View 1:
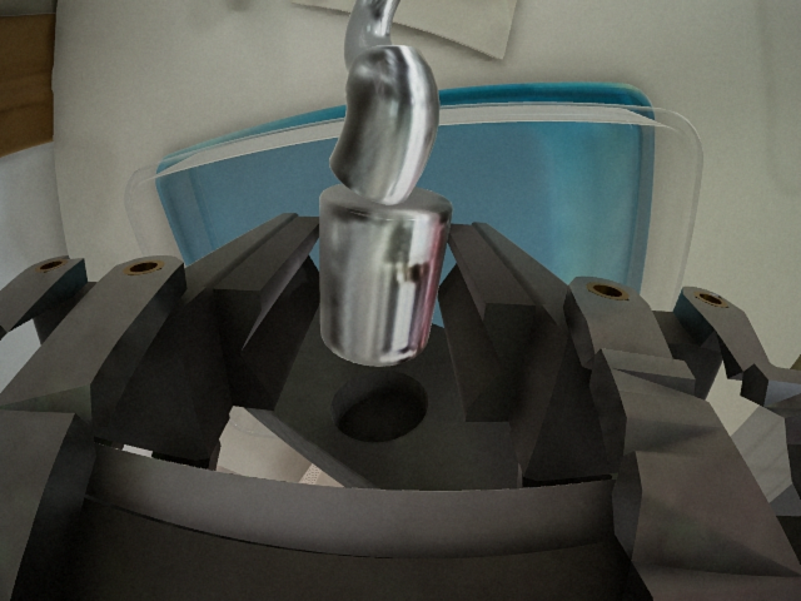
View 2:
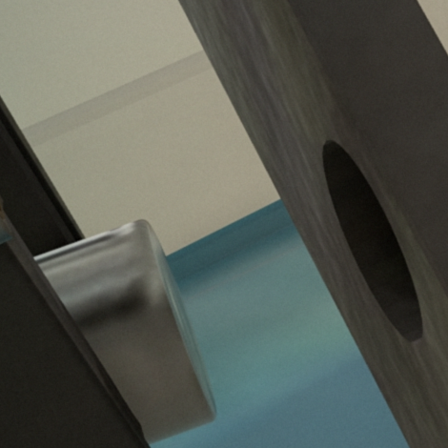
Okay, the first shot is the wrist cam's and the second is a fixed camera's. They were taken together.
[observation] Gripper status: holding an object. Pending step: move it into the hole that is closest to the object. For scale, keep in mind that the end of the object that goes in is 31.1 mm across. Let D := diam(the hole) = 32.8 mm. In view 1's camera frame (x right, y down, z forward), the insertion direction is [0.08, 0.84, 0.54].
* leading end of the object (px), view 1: (374, 332)
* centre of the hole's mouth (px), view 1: (378, 403)
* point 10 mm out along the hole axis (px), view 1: (375, 382)
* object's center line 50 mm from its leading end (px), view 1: (391, 156)
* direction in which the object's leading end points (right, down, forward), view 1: [-0.11, 0.86, 0.50]
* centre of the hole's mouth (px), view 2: (371, 242)
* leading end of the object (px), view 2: (182, 318)
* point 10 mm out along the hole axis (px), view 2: (310, 269)
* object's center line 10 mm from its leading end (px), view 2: (117, 341)
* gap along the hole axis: 29.6 mm
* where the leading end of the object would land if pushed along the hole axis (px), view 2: (365, 237)
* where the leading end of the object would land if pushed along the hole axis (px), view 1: (385, 402)
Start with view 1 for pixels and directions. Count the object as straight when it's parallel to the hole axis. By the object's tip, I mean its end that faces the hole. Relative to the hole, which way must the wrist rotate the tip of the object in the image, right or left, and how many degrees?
Right, 11 degrees
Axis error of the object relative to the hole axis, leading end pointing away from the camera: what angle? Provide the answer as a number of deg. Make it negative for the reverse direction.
0
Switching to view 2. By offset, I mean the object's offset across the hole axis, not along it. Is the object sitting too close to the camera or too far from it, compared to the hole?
Too far
